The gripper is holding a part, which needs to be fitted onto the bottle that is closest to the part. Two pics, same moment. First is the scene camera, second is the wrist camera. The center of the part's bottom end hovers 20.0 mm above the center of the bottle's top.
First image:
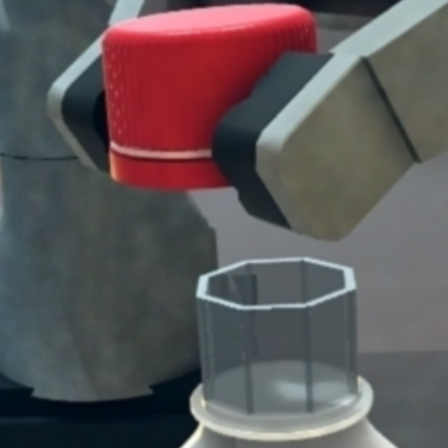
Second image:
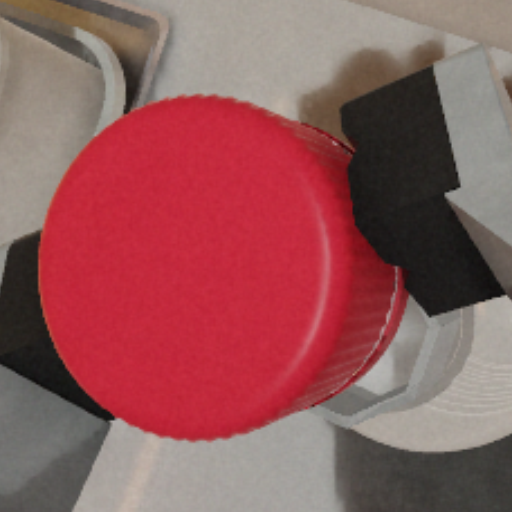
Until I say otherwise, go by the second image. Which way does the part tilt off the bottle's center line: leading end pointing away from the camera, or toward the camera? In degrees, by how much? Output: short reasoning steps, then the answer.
If it were straight, the part would be seen about 23° from end-on
It's seen about 22° from end-on
Its rear end leans 23 - 22 = 1° toward the camera, so its leading end points away from the camera
Answer: 1 deg away
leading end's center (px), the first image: x=217, y=166
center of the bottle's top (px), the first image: x=275, y=282
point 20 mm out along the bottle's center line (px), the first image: x=269, y=156
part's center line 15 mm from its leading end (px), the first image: x=209, y=63
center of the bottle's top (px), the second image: x=342, y=328
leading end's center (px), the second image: x=271, y=265
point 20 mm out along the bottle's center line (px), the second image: x=286, y=344
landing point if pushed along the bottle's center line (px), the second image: x=329, y=263
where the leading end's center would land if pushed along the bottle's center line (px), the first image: x=225, y=294

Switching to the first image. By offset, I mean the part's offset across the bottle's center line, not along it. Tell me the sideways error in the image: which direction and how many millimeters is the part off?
Left, 7.8 mm

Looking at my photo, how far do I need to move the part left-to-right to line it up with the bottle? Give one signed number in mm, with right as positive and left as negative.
+7.8 mm
